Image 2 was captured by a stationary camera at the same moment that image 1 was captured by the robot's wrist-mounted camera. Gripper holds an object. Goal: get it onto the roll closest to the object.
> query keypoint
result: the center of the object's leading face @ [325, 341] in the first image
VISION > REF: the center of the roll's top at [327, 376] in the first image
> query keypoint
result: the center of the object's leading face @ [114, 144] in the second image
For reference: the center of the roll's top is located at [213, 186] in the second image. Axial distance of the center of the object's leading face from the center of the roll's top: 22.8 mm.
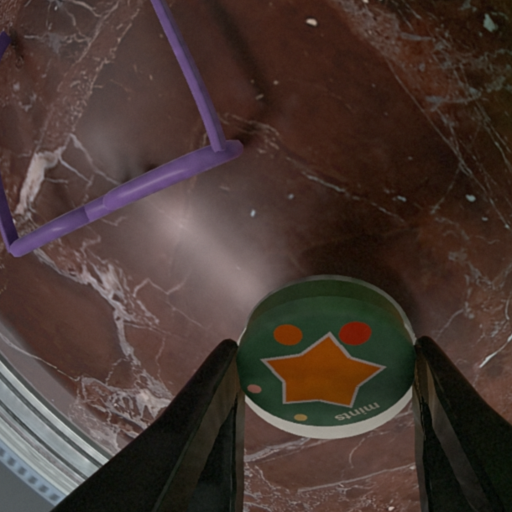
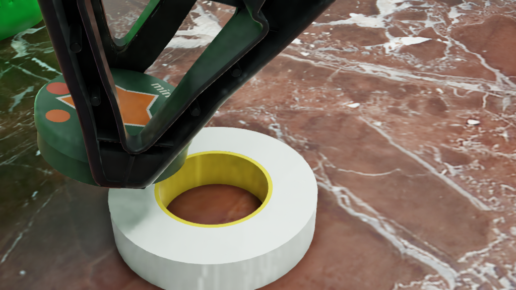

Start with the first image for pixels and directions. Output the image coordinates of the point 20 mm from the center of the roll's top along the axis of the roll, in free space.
[327, 411]

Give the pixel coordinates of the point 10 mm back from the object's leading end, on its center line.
[326, 366]

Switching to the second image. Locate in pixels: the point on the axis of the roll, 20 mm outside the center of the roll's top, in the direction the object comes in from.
[211, 139]

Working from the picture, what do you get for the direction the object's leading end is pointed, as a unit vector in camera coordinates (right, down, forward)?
[-0.22, 0.82, 0.53]

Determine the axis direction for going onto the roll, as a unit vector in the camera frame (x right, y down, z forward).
[-0.01, 0.80, 0.60]

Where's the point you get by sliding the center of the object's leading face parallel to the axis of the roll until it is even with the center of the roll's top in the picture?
[123, 198]

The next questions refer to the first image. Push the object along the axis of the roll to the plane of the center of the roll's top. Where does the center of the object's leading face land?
[325, 305]

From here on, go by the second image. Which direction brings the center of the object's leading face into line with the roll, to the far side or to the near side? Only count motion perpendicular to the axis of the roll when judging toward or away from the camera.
far side

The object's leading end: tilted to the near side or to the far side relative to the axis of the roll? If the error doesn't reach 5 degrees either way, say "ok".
ok

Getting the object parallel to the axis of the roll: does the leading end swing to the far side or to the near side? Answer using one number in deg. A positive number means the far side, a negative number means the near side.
1

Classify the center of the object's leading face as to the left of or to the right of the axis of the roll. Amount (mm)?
31 mm left

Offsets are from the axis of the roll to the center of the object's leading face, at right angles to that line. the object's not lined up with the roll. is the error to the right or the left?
to the left

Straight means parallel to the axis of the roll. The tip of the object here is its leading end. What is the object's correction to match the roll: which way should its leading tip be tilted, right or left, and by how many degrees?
Right, 12 degrees

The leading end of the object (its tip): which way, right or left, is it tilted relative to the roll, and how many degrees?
Left, 12°

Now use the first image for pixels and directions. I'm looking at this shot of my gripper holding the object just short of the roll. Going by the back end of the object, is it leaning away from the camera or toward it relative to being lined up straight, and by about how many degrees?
Away from the camera, 12°

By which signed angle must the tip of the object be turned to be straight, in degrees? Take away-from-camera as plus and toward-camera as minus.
+12°

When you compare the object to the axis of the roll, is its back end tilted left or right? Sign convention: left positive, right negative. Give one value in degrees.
-1
